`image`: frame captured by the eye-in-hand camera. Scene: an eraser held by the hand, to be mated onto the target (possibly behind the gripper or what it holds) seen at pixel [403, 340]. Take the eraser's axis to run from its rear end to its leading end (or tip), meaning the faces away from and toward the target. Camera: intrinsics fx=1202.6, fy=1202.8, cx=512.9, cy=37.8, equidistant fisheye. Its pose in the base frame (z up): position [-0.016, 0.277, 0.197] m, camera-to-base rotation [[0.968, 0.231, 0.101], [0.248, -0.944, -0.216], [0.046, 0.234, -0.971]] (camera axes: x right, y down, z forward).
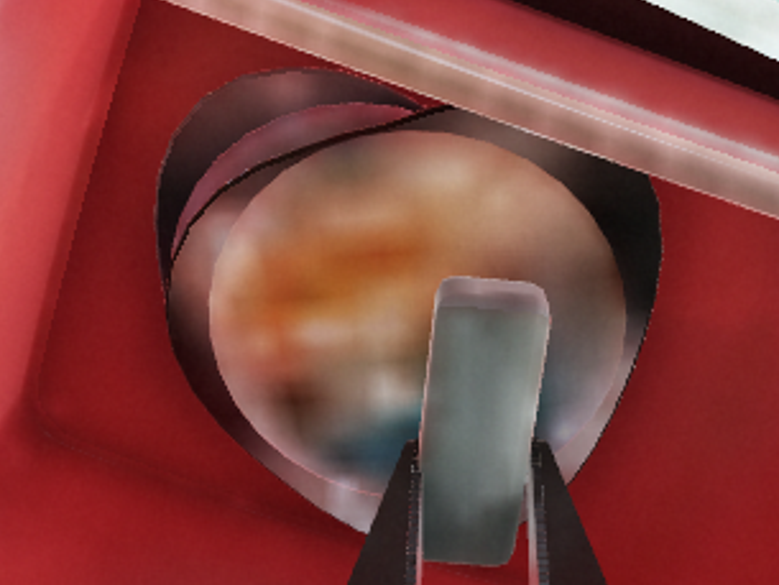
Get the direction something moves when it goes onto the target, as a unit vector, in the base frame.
[0.00, 0.00, -1.00]

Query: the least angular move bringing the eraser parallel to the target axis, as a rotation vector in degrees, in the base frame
[1, 0, 0]

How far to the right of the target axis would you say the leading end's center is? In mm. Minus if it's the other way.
9.0

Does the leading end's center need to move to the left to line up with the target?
yes

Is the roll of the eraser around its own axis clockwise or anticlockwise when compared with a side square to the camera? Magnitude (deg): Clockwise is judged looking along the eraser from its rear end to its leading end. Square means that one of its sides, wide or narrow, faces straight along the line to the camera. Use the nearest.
clockwise, 9 degrees

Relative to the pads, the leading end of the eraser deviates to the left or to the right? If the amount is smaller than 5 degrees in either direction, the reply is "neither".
neither

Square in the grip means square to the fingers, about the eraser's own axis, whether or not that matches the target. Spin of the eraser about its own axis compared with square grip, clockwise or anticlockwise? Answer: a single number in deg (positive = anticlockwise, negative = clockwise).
-6

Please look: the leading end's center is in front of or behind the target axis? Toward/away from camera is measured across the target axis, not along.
behind

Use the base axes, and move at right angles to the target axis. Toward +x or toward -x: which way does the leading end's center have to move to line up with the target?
-x

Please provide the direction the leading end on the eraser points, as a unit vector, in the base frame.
[0.00, -0.02, -1.00]
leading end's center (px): (475, 408)
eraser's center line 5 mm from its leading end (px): (476, 429)
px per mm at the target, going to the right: 7.8
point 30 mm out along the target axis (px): (393, 470)
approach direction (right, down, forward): [-0.05, -0.23, 0.97]
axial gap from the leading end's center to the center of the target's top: 13.0 mm
